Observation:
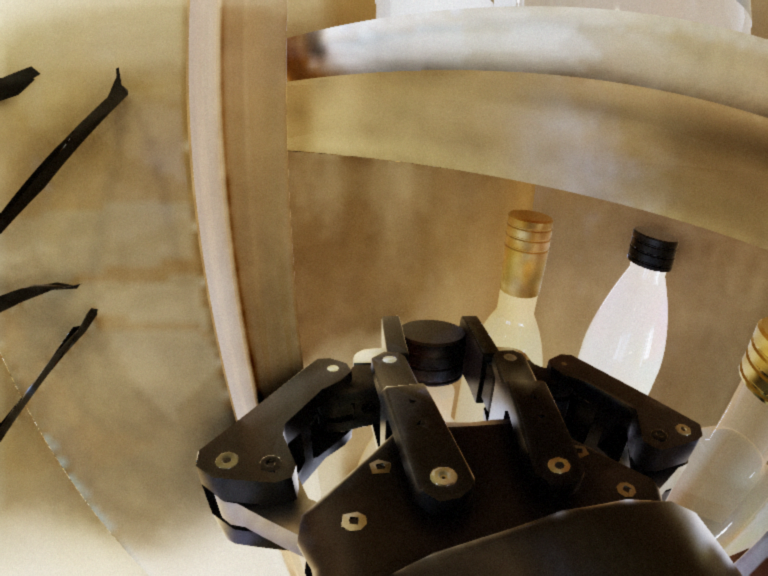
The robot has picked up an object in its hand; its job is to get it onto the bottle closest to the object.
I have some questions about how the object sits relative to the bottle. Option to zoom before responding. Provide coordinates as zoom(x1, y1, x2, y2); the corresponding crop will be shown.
zoom(360, 290, 490, 420)
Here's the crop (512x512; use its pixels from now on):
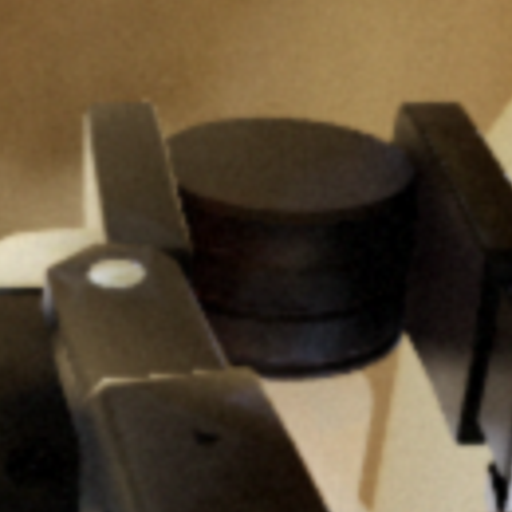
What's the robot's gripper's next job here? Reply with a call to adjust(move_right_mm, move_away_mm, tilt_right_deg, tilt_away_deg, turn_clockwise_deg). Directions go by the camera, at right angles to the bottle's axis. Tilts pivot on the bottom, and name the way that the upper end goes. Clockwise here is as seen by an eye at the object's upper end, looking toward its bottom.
adjust(-0.4, -4.2, 2, -10, 0)
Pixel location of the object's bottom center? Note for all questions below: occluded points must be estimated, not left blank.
x=272, y=318
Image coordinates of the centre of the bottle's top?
x=261, y=392
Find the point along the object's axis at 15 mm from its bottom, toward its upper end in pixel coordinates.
x=281, y=194
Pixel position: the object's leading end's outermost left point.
x=140, y=307
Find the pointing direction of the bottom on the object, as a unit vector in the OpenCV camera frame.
[-0.02, 0.97, 0.26]
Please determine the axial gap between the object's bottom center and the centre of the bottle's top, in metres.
0.007 m
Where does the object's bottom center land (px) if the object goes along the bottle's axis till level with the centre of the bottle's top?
x=267, y=369
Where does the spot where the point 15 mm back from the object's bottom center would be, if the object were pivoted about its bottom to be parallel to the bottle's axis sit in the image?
x=284, y=205
